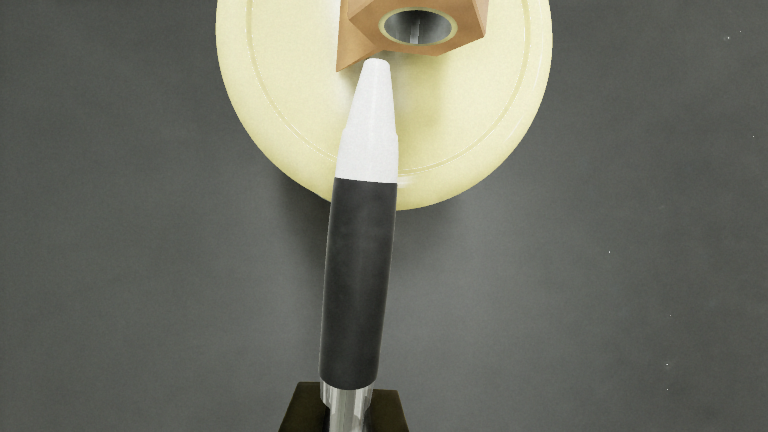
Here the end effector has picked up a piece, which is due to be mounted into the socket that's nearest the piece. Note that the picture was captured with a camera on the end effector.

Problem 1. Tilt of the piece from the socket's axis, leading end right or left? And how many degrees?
Right, 1 deg
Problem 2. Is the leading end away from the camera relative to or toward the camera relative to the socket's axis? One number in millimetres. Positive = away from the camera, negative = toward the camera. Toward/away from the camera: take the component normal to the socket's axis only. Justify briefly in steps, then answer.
Leading end at (377, 62), socket at (417, 28)
Gap along the axis ≈ 6.9 mm
Pushed straight in, it lands at (380, 17)
Its miss has a component of 8.4 px toward the camera
Scale that way ≈ 3.16 px/mm
Offset = 8.4 / 3.16 = 2.7 mm
So: -2.7
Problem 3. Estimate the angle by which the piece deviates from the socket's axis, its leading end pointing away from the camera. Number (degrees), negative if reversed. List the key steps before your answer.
If it were straight, the piece would be seen about 69° from end-on
It's seen about 74° from end-on
Its rear end leans 74 - 69 = 5° away from the camera, so its leading end points toward the camera
So: -5
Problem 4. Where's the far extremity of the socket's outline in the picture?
(414, 43)
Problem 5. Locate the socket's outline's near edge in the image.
(421, 10)
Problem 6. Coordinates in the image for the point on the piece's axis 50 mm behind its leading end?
(350, 355)
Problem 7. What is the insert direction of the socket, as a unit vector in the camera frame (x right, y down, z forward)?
[0.08, -0.99, -0.07]
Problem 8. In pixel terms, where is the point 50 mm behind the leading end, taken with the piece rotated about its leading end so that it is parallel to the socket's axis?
(353, 367)
